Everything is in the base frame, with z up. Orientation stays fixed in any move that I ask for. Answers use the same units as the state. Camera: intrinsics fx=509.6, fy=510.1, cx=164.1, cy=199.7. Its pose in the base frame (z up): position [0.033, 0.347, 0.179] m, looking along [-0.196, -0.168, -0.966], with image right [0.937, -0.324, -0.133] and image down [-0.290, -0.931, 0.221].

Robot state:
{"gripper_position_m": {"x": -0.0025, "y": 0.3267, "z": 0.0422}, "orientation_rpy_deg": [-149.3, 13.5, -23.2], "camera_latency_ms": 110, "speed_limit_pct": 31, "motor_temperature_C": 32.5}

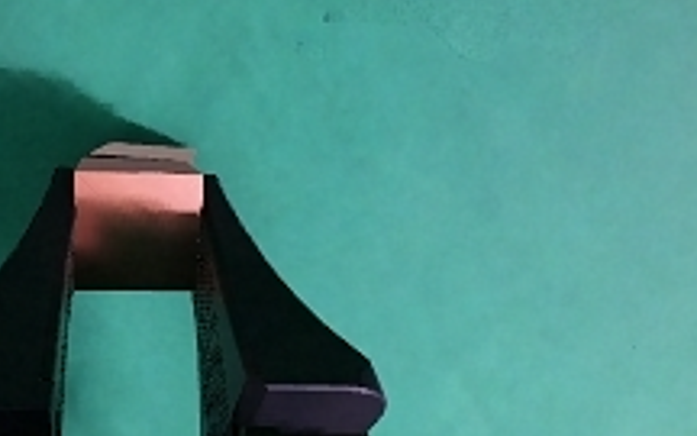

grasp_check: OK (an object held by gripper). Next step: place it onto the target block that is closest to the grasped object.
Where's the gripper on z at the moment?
0.0422
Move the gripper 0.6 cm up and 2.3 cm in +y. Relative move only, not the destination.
{"x": 0.0000, "y": 0.0230, "z": 0.0060}
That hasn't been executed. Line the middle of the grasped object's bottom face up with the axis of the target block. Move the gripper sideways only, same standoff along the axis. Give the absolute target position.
{"x": -0.0026, "y": 0.3267, "z": 0.0422}
